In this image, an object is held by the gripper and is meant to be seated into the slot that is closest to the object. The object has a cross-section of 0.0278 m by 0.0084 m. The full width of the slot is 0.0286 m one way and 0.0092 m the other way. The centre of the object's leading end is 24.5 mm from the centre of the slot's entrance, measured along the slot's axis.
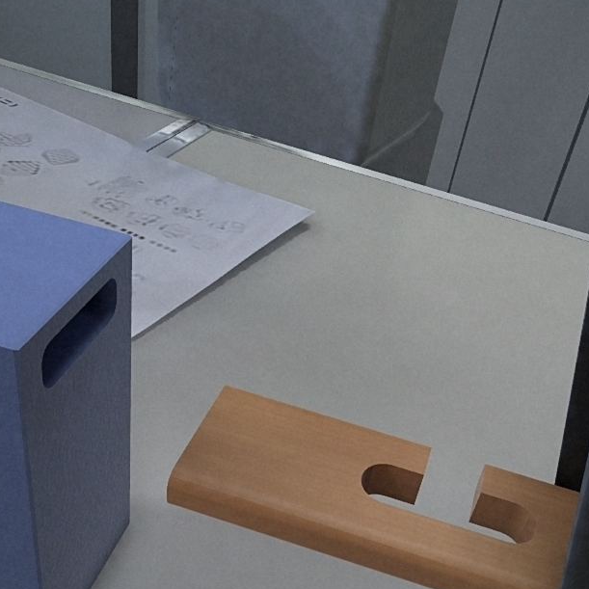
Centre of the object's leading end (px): (199, 441)
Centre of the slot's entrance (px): (82, 330)
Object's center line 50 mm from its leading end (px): (464, 524)
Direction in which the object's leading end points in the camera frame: [-0.95, -0.29, 0.11]
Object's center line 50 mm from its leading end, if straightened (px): (465, 514)
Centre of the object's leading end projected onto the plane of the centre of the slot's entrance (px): (73, 406)
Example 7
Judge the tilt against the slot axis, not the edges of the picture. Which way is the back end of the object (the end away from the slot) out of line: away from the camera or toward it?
Toward it
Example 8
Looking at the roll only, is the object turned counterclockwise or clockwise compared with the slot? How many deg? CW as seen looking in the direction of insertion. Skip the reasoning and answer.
Counterclockwise, 5°
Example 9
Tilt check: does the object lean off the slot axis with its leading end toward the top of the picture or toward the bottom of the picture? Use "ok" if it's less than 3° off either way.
ok
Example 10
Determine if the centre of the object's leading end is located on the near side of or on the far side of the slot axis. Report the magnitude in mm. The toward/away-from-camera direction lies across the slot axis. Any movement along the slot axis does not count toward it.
Far side, 5.7 mm
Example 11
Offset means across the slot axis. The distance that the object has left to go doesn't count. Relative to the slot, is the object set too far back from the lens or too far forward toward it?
Too far back from the lens, 5.7 mm.
